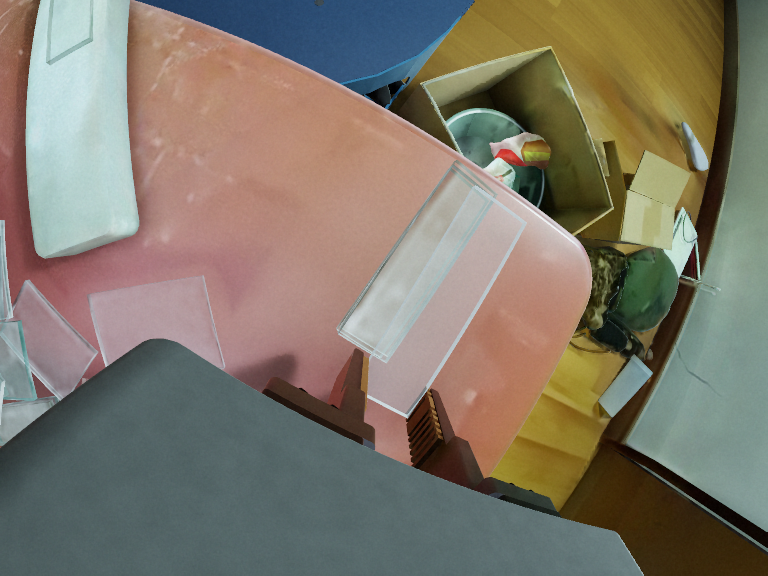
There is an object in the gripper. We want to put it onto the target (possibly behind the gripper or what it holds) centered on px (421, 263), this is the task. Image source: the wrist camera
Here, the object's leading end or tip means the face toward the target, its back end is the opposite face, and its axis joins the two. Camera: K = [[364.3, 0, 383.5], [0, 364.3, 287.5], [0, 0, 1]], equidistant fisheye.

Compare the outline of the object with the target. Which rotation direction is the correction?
Clockwise

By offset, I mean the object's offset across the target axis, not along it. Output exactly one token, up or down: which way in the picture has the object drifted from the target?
down

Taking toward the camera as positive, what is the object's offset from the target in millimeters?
-8.6 mm

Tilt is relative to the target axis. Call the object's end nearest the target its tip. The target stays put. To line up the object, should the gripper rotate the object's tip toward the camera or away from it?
Rotate the tip 7° toward the camera.
